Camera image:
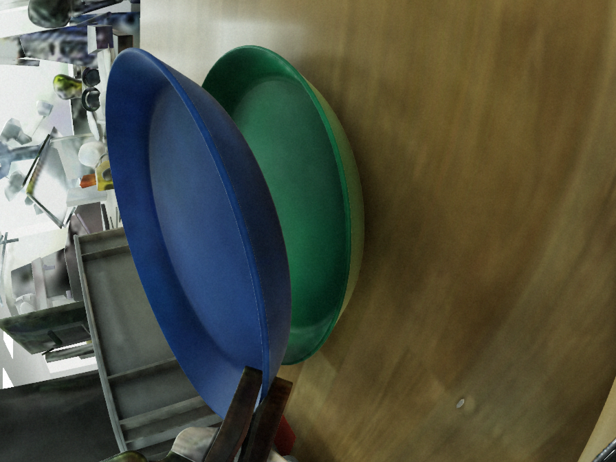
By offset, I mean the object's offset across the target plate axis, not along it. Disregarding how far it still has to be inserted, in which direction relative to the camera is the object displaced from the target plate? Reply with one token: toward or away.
toward
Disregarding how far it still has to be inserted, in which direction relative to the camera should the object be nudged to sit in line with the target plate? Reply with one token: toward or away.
away
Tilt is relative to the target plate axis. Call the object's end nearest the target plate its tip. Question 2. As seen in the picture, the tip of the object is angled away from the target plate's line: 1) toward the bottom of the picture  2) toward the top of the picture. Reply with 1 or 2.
2
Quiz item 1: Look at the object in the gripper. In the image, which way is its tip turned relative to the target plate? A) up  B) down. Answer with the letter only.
A
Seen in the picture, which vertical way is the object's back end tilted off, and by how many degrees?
Down, 7°
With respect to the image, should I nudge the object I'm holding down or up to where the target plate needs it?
up
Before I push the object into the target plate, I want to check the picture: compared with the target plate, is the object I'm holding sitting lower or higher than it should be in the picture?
lower
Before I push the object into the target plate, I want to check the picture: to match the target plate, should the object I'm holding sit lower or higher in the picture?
higher
